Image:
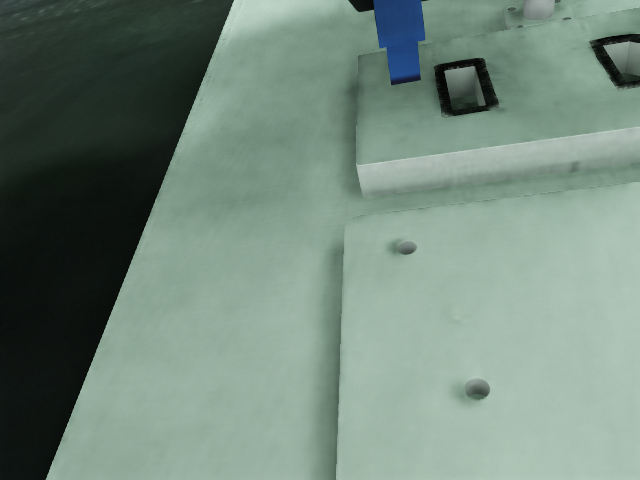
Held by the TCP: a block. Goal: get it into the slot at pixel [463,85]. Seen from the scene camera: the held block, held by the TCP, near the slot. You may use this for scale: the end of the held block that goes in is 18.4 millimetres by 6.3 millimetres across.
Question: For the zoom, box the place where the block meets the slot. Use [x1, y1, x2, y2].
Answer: [240, 0, 510, 270]
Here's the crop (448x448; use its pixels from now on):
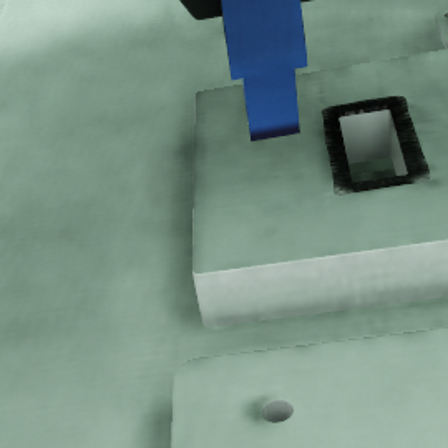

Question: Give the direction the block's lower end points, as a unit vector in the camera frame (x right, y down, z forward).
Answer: [0.19, 0.64, 0.74]

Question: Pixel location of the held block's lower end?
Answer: (267, 97)

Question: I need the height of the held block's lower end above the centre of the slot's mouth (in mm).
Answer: 9 mm

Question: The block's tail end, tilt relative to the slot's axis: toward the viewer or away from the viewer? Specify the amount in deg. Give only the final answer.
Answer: Toward, 6.2°

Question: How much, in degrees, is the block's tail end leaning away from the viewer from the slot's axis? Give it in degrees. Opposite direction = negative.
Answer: -6.2

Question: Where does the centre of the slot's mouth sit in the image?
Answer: (371, 141)

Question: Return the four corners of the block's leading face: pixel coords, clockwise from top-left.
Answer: (238, 65), (283, 57), (300, 133), (251, 141)

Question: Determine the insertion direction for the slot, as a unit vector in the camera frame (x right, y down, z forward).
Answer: [0.20, 0.72, 0.66]

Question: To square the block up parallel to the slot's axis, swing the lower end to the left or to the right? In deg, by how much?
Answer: Right, 1.2°

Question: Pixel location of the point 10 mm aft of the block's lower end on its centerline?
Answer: (260, 29)

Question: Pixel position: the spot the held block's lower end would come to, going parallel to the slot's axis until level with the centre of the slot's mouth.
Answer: (275, 158)

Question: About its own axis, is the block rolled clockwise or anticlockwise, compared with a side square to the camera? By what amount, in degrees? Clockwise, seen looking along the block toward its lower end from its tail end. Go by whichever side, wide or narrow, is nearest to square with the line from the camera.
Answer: Anticlockwise, 2.6°

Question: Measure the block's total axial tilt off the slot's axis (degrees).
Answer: 6.3°
